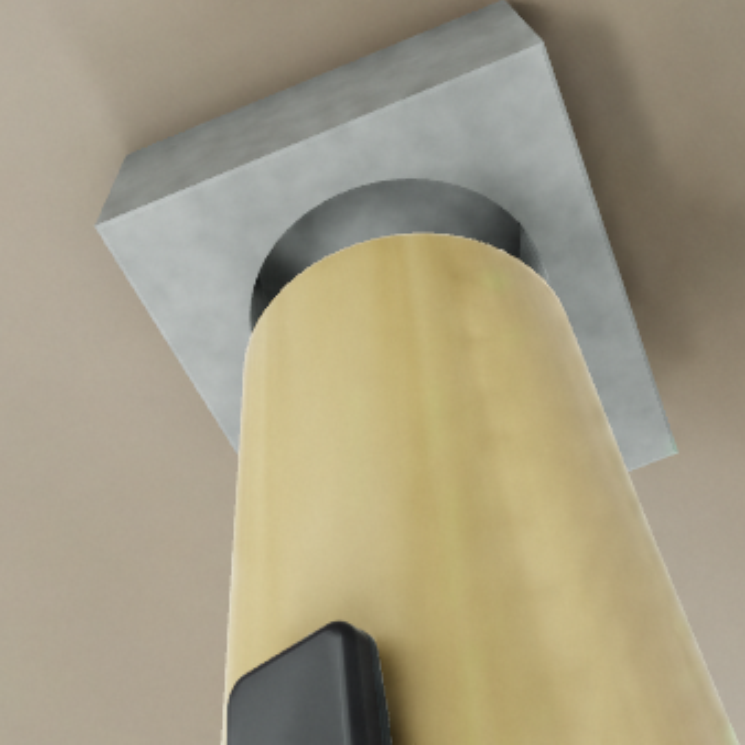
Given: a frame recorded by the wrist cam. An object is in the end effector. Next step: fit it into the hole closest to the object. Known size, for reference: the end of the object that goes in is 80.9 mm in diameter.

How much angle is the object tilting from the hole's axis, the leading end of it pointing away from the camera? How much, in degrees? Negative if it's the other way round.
-7

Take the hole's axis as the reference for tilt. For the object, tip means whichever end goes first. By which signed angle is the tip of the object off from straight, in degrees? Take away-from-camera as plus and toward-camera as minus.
-7°

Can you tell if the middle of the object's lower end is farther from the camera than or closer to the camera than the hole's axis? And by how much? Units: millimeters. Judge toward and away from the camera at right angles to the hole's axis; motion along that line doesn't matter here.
3.9 mm closer

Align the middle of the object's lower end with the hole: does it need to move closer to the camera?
No

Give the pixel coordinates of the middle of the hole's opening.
[403, 318]

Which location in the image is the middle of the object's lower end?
[410, 364]

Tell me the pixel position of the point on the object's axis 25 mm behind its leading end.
[423, 437]

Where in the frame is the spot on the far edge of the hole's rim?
[426, 435]

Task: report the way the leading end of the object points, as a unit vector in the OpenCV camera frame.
[-0.12, -0.53, 0.84]

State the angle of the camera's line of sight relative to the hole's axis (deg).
32

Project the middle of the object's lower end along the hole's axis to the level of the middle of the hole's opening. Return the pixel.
[399, 306]
